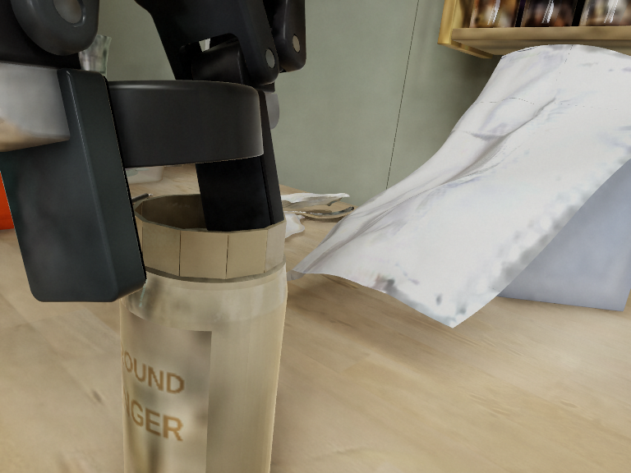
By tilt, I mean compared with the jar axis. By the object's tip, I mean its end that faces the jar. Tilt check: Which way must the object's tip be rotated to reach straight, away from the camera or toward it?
The tip must be rotated 6.5° away from the camera.

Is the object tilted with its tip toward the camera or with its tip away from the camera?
It's tilted 6.5° with its tip toward the camera.

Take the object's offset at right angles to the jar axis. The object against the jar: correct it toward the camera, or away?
away

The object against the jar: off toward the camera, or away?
toward the camera

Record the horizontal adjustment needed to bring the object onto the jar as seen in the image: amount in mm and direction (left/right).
13.7 mm right

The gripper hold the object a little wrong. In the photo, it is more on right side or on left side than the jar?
Left side

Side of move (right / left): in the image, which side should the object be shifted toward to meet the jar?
Right

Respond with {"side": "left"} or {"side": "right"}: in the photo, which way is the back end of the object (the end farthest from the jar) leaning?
{"side": "left"}

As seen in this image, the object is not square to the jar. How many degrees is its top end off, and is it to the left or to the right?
8.7 degrees, to the left
